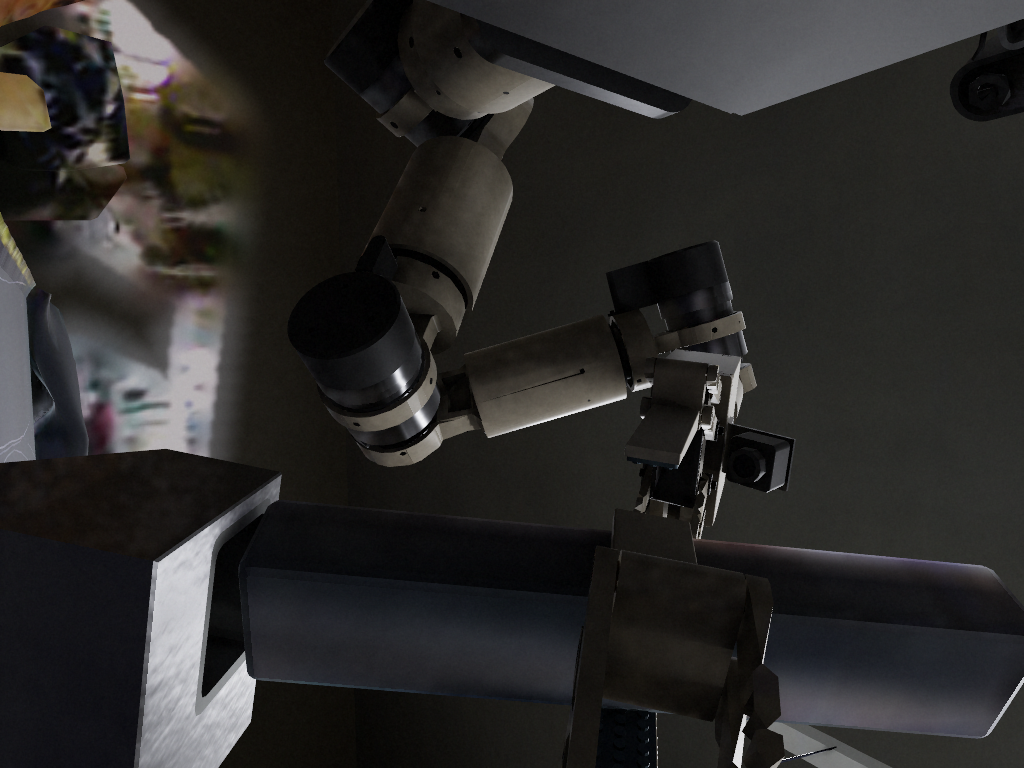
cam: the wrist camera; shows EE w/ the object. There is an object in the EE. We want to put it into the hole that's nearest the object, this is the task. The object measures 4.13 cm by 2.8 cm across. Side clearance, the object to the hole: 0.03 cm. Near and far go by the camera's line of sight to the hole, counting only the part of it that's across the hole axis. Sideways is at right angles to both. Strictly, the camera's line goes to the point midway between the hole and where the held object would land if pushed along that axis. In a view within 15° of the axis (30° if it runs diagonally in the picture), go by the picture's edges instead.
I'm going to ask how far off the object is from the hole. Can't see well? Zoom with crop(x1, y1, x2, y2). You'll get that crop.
crop(200, 258, 710, 768)
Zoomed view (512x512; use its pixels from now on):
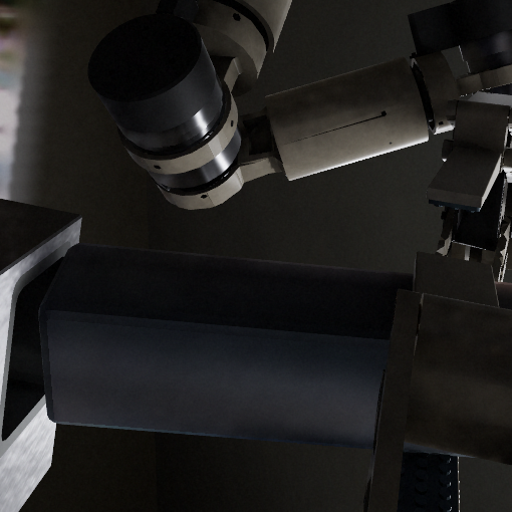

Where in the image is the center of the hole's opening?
[35, 344]

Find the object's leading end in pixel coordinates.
[56, 330]

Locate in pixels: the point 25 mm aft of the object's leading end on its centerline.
[150, 339]

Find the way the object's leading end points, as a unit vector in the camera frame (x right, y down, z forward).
[-0.99, -0.10, -0.05]

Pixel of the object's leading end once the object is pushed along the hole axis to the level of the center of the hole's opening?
[38, 327]

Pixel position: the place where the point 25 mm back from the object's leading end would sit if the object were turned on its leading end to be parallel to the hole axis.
[147, 350]

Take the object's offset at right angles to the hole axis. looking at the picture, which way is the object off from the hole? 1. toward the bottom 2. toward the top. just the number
2

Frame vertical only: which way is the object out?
Toward the top

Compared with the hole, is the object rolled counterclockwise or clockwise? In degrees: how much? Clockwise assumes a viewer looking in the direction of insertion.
17.7 deg counterclockwise

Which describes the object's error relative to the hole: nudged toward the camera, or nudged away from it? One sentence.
It's nudged toward the camera.

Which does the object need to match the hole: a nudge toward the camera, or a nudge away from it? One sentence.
It needs a nudge away from the camera.

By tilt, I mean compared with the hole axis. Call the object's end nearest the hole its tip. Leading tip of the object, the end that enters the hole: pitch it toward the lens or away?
Away

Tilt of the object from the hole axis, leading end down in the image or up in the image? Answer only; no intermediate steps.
down

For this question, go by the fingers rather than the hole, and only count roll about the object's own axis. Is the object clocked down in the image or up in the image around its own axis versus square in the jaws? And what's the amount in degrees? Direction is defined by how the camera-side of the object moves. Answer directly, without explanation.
7.6 deg down
